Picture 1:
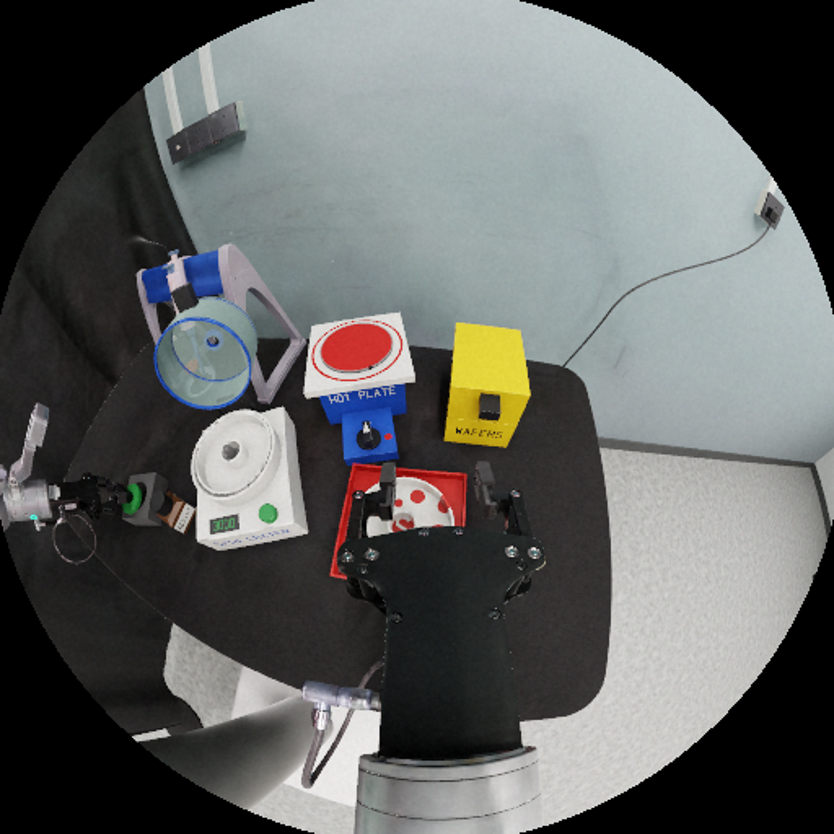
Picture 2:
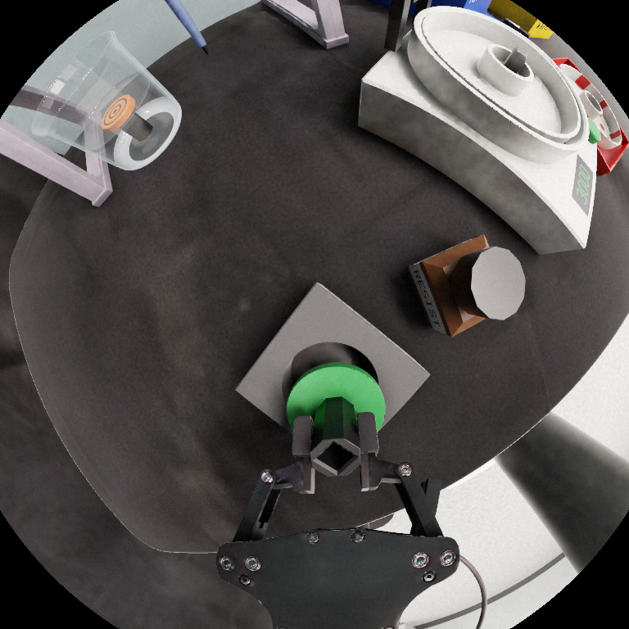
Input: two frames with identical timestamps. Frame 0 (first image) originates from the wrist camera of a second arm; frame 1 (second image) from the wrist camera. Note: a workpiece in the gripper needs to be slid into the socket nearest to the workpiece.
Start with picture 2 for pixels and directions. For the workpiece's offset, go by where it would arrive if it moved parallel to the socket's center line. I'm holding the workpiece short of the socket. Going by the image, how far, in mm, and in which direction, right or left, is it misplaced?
4.0 mm, right
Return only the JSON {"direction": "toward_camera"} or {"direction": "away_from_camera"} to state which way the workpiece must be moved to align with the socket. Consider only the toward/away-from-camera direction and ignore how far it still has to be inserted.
{"direction": "toward_camera"}
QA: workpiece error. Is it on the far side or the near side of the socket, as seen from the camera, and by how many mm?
Far side, 8.9 mm
